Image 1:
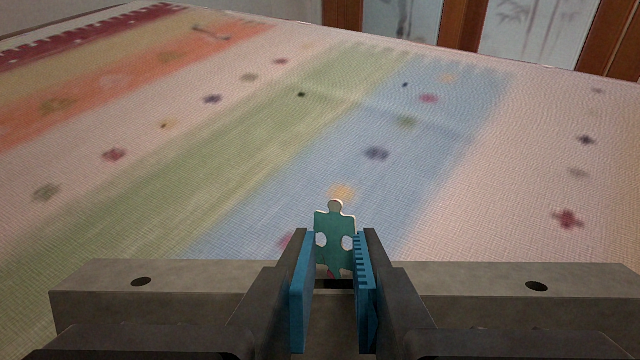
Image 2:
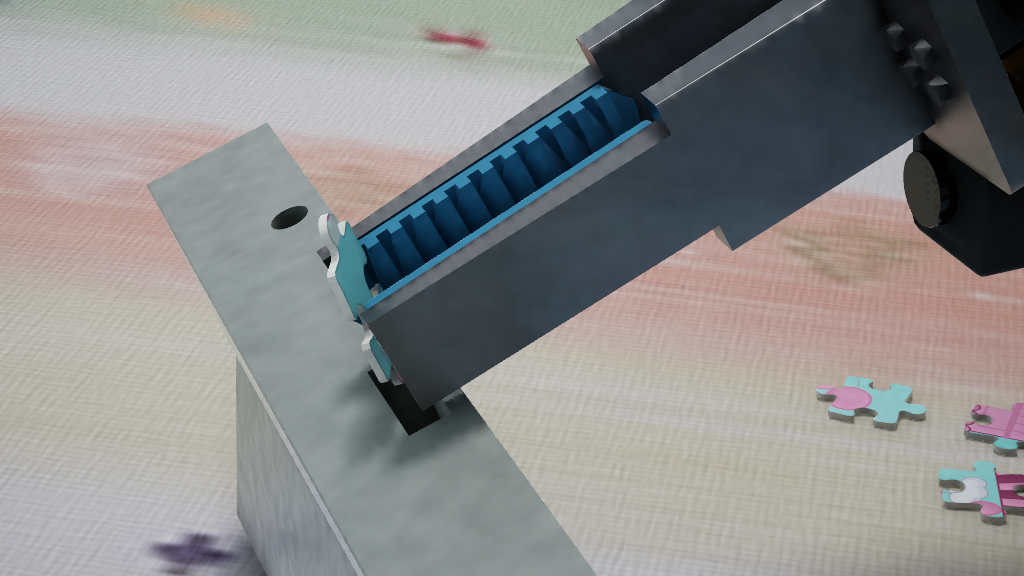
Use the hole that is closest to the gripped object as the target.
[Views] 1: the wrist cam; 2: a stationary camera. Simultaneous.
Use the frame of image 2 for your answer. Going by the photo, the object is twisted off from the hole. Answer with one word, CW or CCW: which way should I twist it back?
CCW
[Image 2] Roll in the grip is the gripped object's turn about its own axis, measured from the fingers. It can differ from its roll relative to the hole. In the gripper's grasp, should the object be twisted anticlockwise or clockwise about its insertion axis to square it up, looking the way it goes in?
Anticlockwise
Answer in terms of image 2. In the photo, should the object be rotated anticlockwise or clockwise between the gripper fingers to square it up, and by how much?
It should be rotated 24° anticlockwise between the fingers.
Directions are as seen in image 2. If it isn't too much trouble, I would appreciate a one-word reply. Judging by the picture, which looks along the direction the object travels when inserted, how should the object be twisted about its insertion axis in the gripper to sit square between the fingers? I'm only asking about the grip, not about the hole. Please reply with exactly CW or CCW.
CCW
